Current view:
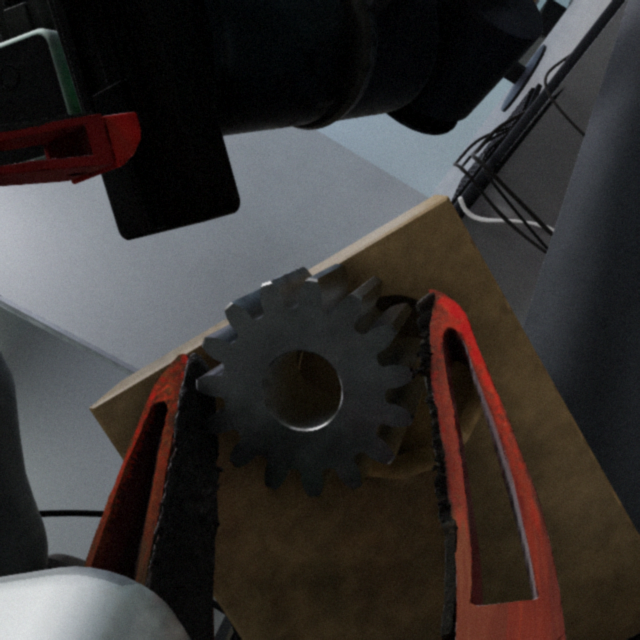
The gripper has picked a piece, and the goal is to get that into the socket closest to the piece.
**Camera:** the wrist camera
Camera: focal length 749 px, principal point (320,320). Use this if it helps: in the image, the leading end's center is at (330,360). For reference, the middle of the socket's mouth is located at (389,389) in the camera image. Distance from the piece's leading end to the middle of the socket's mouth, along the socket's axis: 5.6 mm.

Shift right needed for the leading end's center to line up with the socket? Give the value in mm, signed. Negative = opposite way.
+13.2

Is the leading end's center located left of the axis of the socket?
yes

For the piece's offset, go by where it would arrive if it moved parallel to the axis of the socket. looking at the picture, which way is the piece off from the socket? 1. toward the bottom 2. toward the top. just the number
2

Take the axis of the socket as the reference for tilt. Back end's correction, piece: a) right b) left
a

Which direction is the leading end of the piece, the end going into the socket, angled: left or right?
right
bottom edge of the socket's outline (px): (387,479)
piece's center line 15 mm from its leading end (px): (314,377)
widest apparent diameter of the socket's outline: 190 px
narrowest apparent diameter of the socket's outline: 182 px
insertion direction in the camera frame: [0.05, -0.18, 0.98]
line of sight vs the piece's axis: 18°
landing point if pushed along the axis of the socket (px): (331,354)
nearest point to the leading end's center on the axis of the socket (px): (390,395)
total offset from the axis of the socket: 15.4 mm
